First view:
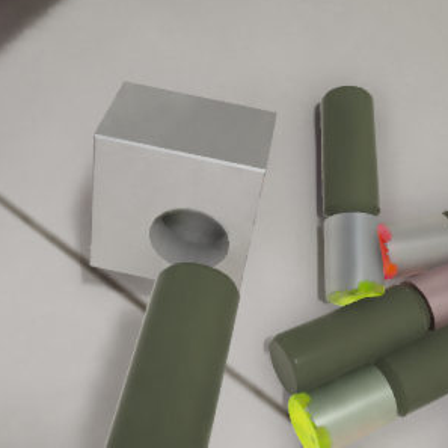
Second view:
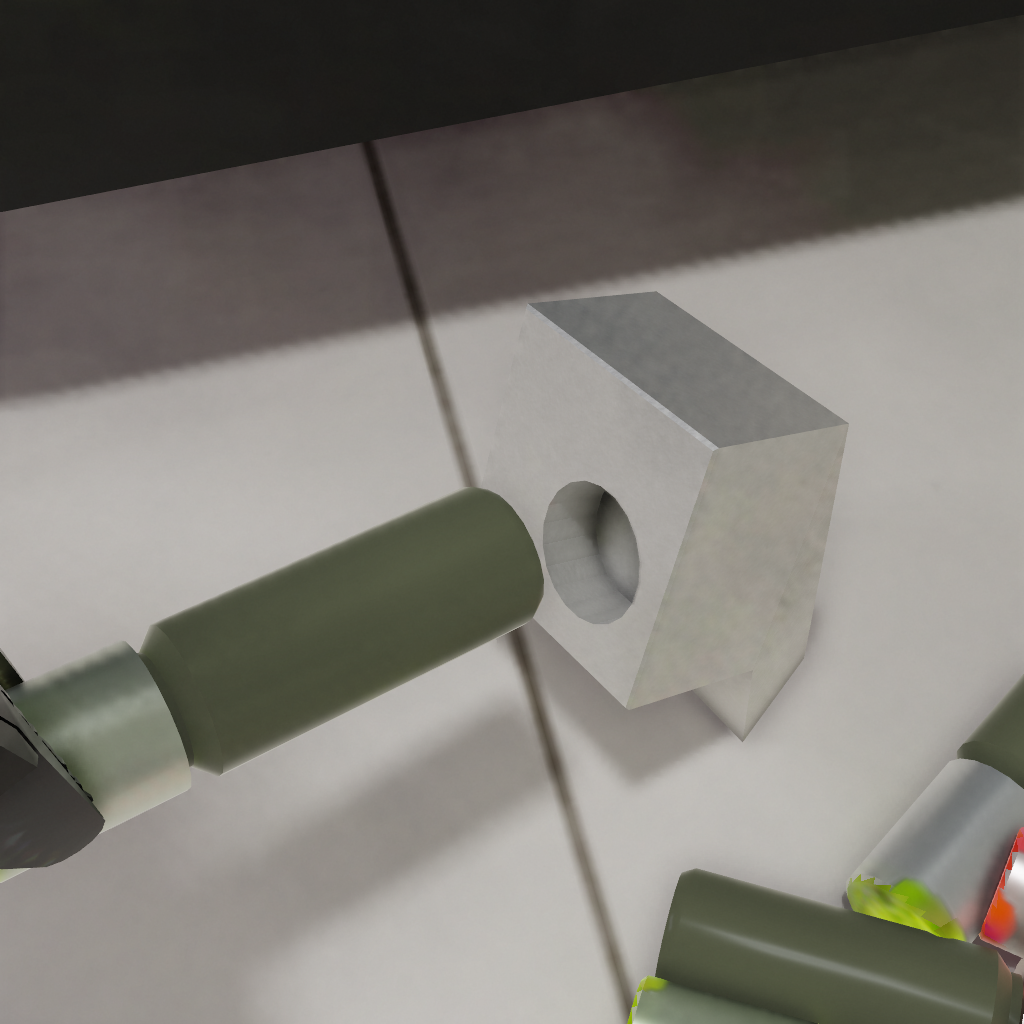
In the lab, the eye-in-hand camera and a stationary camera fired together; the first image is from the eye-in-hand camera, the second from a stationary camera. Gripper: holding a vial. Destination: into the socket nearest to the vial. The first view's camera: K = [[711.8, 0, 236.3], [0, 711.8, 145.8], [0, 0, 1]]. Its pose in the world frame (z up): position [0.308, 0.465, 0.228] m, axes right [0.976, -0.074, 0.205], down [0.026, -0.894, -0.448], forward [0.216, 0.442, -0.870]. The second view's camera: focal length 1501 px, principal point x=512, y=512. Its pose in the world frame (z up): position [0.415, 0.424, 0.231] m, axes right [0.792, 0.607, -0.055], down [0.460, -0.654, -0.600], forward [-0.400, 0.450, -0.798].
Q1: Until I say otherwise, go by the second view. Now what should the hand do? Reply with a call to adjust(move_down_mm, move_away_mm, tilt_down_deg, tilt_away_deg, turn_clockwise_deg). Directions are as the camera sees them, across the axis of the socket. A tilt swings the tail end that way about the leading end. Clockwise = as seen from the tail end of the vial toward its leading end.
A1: adjust(3.0, 11.0, -11, -11, 0)
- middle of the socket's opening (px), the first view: x=189, y=240
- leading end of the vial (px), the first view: x=199, y=282
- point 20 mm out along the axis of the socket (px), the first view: x=172, y=295
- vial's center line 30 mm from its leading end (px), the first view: x=166, y=411
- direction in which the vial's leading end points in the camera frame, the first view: [0.19, -0.76, 0.63]
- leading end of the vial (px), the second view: x=505, y=550
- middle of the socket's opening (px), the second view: x=589, y=553
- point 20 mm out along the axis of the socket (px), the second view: x=482, y=577
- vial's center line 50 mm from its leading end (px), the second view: x=159, y=712
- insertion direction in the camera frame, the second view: [0.78, -0.16, 0.60]
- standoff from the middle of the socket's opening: 23.1 mm
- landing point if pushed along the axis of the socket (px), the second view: x=632, y=522
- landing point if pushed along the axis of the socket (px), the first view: x=216, y=218
